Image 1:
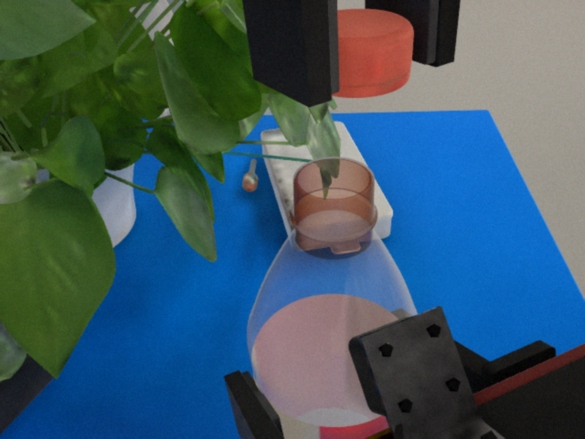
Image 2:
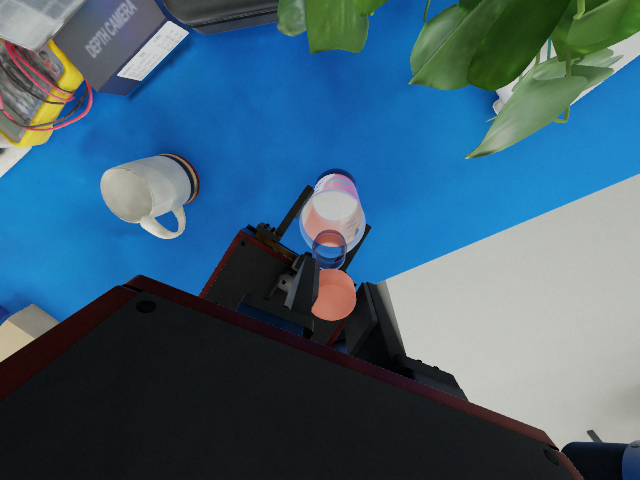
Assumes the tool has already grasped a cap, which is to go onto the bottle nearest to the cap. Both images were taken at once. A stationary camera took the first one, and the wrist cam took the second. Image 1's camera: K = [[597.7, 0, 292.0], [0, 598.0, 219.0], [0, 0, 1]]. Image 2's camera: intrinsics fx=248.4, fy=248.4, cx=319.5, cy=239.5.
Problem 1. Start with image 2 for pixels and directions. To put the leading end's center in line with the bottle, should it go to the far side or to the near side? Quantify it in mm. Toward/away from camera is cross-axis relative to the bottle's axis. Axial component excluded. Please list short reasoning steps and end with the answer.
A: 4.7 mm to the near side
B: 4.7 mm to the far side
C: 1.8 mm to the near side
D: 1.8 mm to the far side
Image 2: leading end at [331, 288], bottle at [328, 256]
Image 1: leading end at [355, 76], bottle at [333, 177]
Let g be the gap along the axis, d the offset away from image 2's camera, and s the offset to the right in image 2
s ≈ 3.5 mm
In image 2 it looks 20.0 mm out along the axis: 0.48 g + 0.87 d - 0.02 s = 20.0
In image 1 it looks 27.9 mm out along the axis: 0.83 g - 0.29 d + 0.47 s = 27.9
Solving: g = 33.3 mm, d = 4.7 mm
So: A
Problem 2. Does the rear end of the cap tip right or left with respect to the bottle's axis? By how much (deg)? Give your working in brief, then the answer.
Leading end at [331, 288]
10 mm back along its center line: [331, 297]
If it were straight, that would be at [330, 297]
The difference has a component of 0.4 px right
At about 1.65 px/mm, that's 0.4 / 1.65 = 0.2 mm
Its rear end leans asin(0.2 / 10) = 1° that way, so its leading end points left
So: right, 1°
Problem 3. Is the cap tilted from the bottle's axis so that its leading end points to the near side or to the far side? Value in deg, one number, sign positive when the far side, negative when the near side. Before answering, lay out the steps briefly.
Leading end at [331, 288]
10 mm back along its center line: [331, 297]
If it were straight, that would be at [330, 297]
The difference has a component of 0.4 px to the near side
At about 1.32 px/mm, that's 0.4 / 1.32 = 0.3 mm
Its rear end leans asin(0.3 / 10) = 2° that way, so its leading end points to the far side
So: 2
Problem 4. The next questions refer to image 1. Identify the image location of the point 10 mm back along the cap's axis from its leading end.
[356, 41]
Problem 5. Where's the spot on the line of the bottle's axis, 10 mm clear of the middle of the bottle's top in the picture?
[334, 150]
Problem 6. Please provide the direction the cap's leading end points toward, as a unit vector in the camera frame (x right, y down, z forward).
[0.05, 0.82, 0.57]
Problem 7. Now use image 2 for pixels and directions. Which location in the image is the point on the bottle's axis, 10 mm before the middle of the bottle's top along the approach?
[328, 263]
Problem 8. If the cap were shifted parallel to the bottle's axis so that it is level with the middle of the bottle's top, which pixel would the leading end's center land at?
[332, 262]
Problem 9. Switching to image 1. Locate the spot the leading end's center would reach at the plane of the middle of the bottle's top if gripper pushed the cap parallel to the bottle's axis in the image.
[352, 176]
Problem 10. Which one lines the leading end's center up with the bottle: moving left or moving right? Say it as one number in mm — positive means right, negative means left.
-5.8
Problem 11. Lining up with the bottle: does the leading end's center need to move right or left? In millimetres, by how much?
left, 5.8 mm
